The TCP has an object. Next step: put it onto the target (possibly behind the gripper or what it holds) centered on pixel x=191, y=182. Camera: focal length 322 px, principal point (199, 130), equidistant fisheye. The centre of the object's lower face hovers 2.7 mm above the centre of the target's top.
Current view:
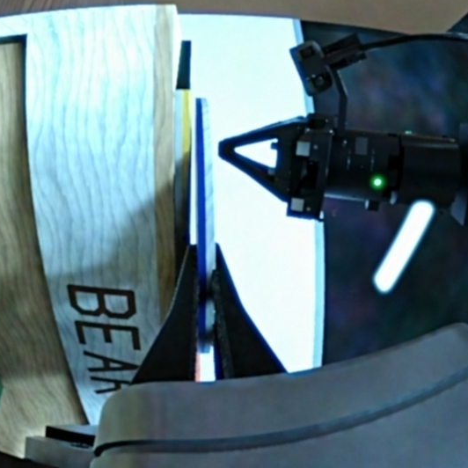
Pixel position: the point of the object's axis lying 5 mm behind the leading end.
(204, 225)
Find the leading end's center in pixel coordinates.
(195, 225)
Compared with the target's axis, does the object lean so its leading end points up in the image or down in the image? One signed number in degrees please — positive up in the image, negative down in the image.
-1
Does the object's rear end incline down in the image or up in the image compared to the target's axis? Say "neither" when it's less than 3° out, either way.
neither
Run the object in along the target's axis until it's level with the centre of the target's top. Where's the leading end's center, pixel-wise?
(190, 225)
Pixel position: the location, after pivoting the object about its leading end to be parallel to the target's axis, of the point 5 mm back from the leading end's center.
(204, 225)
